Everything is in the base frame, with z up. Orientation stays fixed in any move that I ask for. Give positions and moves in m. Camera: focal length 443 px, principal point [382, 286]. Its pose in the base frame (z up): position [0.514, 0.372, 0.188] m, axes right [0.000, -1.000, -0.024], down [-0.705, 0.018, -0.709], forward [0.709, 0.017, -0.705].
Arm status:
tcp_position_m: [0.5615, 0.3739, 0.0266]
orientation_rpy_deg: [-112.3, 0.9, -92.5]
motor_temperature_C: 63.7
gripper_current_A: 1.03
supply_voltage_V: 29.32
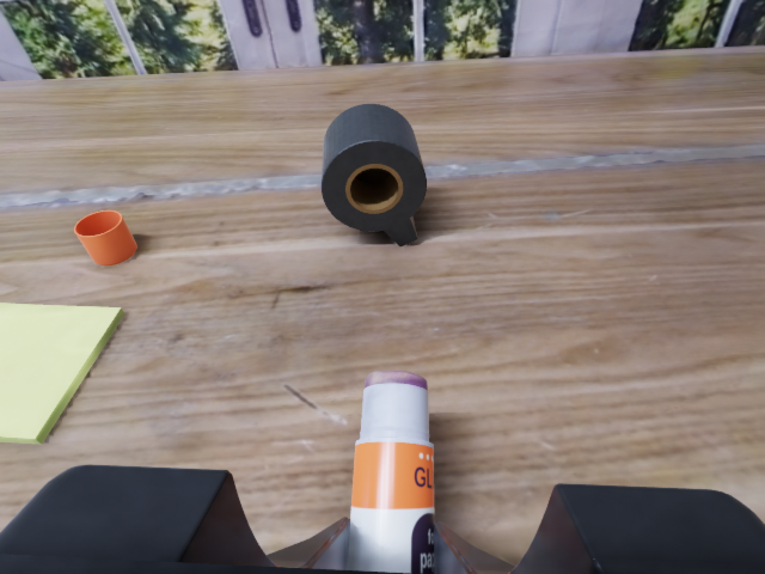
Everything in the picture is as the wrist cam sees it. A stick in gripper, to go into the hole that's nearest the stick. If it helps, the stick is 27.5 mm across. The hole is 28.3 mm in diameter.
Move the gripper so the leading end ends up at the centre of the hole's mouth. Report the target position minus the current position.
[0.1291, 0.0097, 0.0002]

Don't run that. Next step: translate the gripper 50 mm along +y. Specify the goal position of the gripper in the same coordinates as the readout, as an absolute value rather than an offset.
[0.5615, 0.4239, 0.0266]
